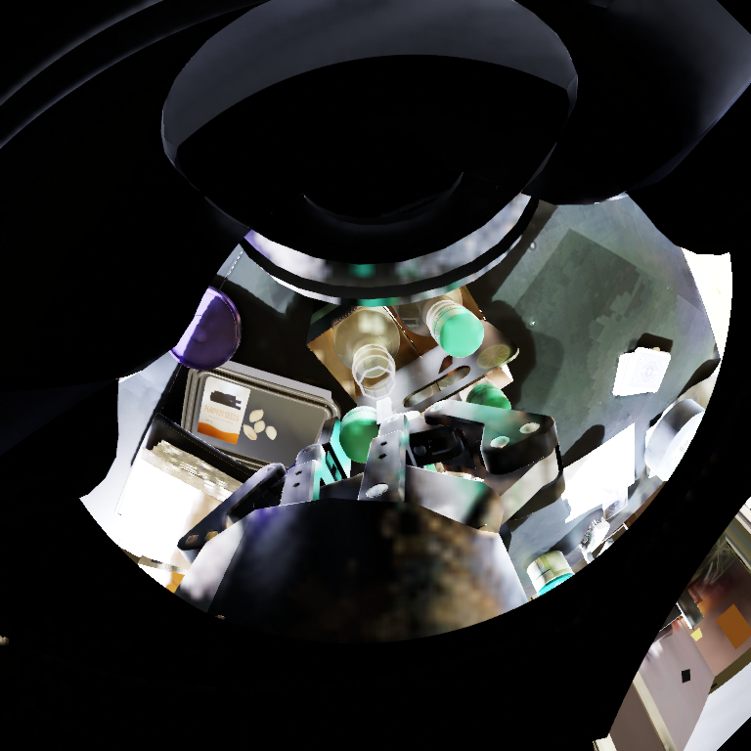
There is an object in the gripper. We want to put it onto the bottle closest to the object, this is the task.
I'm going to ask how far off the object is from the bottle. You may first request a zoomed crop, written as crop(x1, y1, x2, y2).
crop(290, 340, 430, 480)
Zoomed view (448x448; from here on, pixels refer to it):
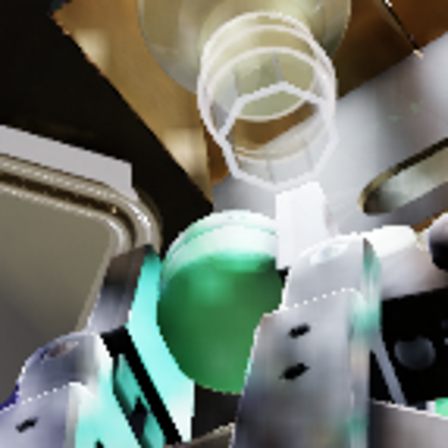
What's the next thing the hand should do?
Swing the object's back end 3 degrees right and 11 degrees away from the camera, pivoting on its leading end. Move the object 12 mm right and 19 mm toward the camera. Then slide it straight on.
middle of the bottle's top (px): (278, 138)
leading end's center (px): (236, 280)
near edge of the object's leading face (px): (223, 211)
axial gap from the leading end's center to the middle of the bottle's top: 12 mm
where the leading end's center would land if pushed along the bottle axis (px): (231, 241)
